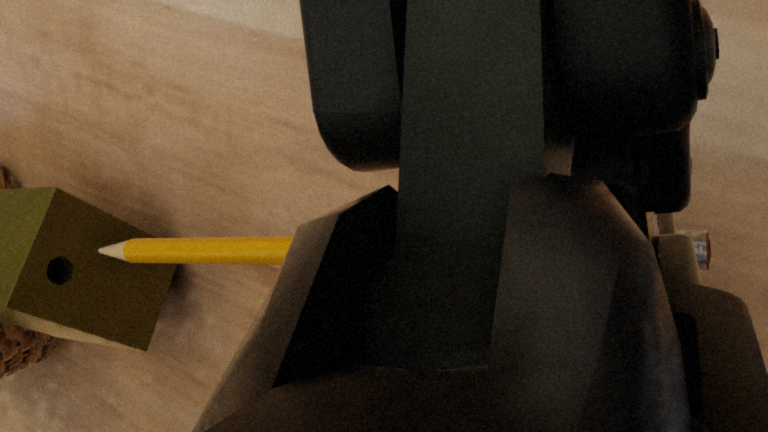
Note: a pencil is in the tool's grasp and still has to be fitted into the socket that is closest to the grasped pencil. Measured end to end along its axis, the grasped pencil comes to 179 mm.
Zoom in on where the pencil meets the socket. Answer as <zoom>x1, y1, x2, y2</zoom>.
<zoom>30, 160, 200, 330</zoom>
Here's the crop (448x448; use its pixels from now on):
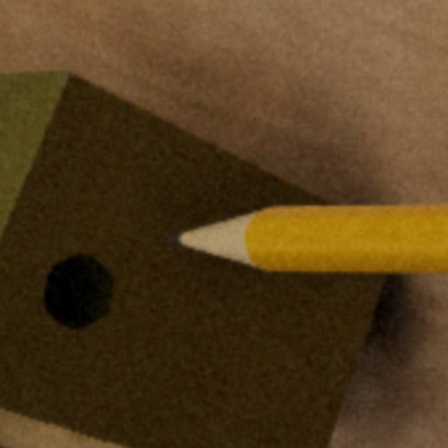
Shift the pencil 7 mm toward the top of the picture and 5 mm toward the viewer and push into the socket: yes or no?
No. That move goes the wrong way. Swing the pencil's back end 3° toward the viewer, pivoting on its leading end. Shift the pencil 7 mm toward the bottom of the picture and 5 mm toward the viewer. Then slide it straight in.
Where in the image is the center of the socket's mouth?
[79, 291]
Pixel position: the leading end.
[169, 239]
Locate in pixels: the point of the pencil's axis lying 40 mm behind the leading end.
[405, 239]
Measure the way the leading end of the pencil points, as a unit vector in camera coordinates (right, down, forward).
[-0.87, 0.03, 0.49]
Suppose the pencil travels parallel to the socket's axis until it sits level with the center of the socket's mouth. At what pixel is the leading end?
[124, 237]
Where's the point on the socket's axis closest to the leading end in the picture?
[124, 294]
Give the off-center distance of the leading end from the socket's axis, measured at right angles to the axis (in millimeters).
9 mm
